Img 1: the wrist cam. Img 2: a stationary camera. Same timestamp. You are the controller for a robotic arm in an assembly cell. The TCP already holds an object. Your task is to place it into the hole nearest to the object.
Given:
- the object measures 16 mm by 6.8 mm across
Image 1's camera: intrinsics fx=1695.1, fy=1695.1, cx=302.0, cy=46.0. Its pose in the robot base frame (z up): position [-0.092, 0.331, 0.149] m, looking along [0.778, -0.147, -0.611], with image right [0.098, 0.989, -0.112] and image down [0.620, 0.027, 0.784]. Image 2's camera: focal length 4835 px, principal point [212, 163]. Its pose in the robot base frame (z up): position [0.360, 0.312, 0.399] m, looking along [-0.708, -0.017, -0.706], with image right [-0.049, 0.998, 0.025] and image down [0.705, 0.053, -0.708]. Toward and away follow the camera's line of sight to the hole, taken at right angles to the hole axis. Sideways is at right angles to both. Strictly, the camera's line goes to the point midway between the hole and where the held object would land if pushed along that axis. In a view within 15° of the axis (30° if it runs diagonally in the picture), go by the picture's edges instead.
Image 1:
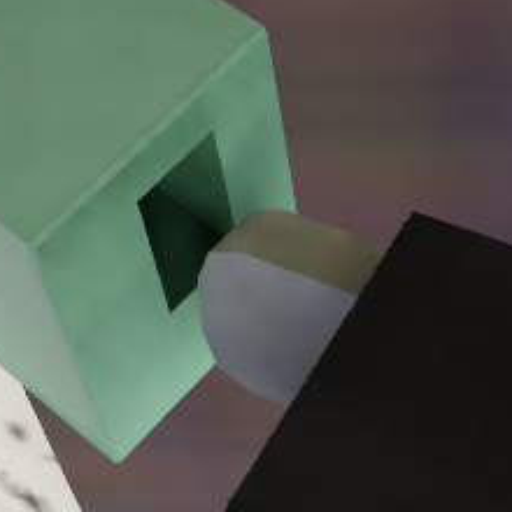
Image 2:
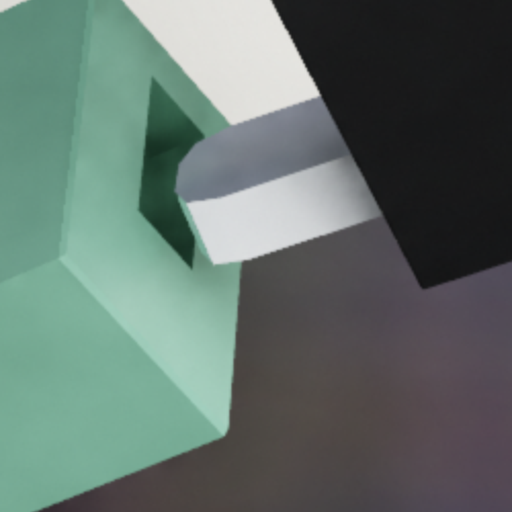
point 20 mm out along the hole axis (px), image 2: [348, 96]
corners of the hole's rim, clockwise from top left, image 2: [151, 75], [204, 135], [192, 270], [138, 210]
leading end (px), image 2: [190, 208]
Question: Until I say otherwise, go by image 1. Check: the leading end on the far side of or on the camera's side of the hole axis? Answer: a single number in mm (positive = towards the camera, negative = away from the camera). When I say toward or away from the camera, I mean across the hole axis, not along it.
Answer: -6.1
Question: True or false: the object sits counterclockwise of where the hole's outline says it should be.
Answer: False.
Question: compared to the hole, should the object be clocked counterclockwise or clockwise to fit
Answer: counterclockwise
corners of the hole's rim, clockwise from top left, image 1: [137, 201], [213, 129], [238, 245], [170, 314]
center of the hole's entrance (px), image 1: [191, 225]
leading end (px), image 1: [221, 283]
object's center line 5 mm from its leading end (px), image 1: [267, 301]
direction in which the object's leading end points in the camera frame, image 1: [-0.85, -0.26, 0.46]
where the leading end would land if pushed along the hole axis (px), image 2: [165, 218]
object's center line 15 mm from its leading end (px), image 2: [338, 158]
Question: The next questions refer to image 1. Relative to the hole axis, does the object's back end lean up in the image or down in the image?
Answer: up
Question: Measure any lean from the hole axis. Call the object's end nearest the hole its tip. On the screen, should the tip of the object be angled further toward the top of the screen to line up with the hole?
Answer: Yes
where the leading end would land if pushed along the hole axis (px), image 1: [198, 267]
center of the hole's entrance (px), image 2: [171, 172]
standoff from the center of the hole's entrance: 2.8 mm
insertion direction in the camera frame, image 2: [-0.83, 0.36, 0.42]
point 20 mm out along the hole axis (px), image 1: [365, 351]
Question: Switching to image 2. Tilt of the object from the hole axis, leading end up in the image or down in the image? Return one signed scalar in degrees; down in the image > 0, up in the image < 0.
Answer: -4
